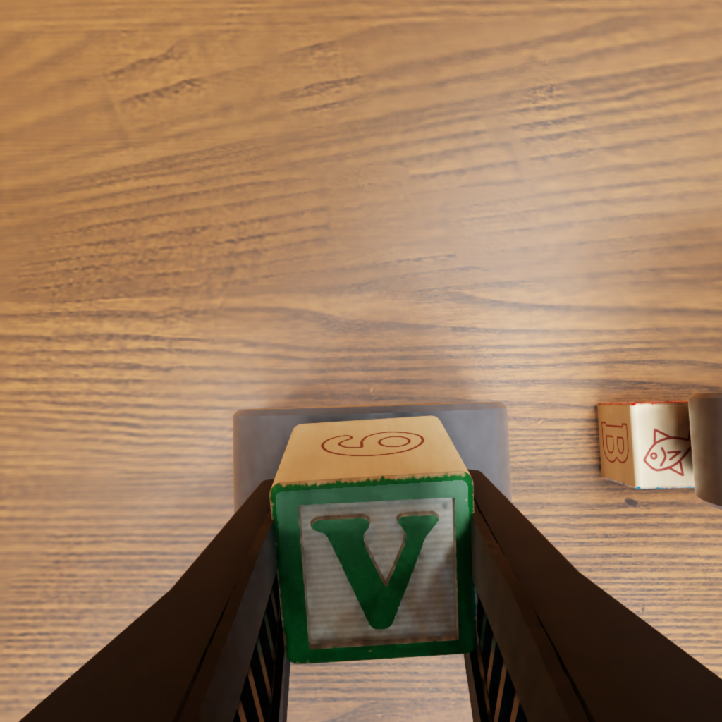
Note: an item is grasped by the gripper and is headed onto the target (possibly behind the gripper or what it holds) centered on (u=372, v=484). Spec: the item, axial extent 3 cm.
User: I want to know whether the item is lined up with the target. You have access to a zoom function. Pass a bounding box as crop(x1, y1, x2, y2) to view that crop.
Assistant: crop(200, 340, 530, 670)
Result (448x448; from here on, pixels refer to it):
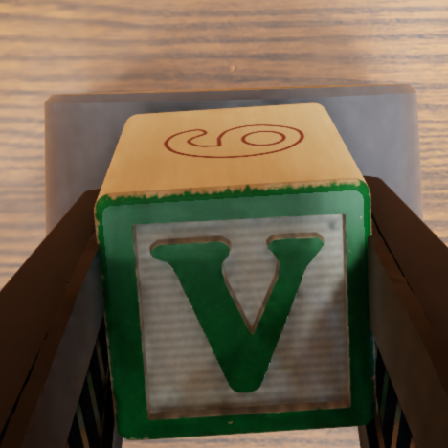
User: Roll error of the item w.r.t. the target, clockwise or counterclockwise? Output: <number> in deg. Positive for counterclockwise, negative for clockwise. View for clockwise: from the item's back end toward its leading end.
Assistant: 2
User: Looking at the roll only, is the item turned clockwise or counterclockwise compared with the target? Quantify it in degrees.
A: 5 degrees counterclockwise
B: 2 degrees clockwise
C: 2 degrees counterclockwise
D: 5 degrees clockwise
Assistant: C
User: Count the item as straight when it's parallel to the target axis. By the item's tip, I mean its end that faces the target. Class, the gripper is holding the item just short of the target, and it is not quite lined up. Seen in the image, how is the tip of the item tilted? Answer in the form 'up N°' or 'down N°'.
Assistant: up 15°
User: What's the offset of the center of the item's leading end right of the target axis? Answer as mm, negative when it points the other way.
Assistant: -0.6
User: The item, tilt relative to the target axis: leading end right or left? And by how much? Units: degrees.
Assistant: left, 1 degree
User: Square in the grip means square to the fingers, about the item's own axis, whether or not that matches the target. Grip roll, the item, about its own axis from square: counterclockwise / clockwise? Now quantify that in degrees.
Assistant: counterclockwise, 1 degree
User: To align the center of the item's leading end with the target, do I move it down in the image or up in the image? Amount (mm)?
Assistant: 0.0 mm
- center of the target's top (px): (234, 196)
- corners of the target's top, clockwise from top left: (176, 94), (285, 91), (294, 300), (181, 303)
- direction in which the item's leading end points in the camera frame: [-0.01, -0.18, 0.98]
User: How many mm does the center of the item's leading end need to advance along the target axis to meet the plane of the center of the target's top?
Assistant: Can't tell exactly from nearly end-on: about 0 to 12 mm. A side view would help.
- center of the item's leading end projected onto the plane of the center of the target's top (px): (230, 196)
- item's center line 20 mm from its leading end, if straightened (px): (232, 228)
